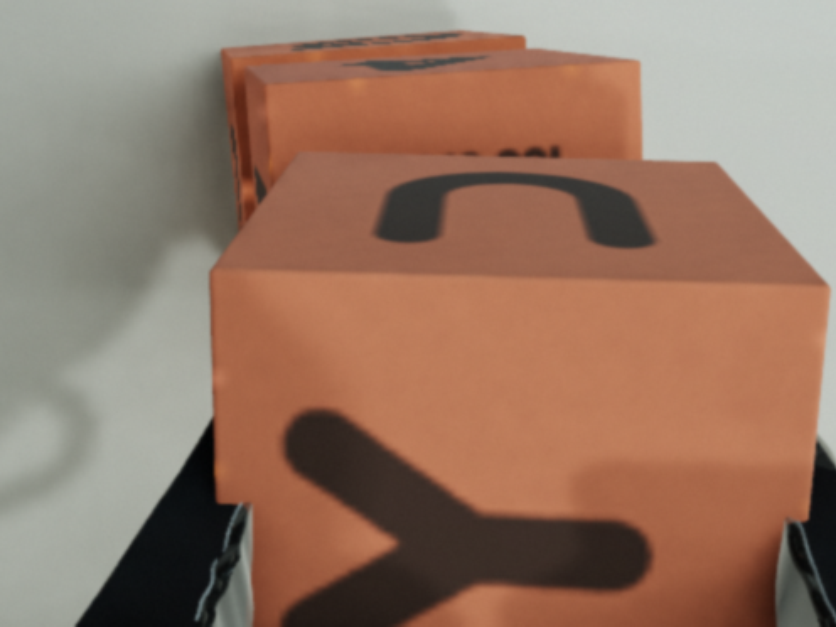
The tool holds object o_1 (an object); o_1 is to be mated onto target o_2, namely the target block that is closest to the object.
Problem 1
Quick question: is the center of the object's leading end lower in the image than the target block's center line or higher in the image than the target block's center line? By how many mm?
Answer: 9 mm lower
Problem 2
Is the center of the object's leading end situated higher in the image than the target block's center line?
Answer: No
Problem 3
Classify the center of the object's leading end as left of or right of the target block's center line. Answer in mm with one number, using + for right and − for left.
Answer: 1
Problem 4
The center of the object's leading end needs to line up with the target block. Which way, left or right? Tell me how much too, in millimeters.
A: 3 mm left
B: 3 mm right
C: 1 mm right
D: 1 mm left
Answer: D
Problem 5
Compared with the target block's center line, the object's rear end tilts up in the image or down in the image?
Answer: Down
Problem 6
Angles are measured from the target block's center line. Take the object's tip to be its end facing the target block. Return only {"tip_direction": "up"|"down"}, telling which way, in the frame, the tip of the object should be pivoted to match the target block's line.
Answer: {"tip_direction": "down"}
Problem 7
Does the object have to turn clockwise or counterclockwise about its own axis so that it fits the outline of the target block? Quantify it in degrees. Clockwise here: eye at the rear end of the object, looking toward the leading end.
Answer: 4° counterclockwise
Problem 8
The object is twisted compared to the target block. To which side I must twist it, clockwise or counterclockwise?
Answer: Counterclockwise
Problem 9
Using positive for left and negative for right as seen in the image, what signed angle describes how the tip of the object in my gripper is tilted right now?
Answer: -13°
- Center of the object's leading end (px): [500, 354]
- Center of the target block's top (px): [467, 260]
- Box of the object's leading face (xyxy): [296, 150, 718, 544]
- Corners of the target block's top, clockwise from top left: [261, 82], [643, 58], [651, 420], [290, 464]
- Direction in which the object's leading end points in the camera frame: [0.02, -0.25, 0.97]
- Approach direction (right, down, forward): [-0.21, -0.17, 0.96]
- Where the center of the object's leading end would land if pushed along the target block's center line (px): [475, 327]
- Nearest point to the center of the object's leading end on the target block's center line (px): [492, 282]
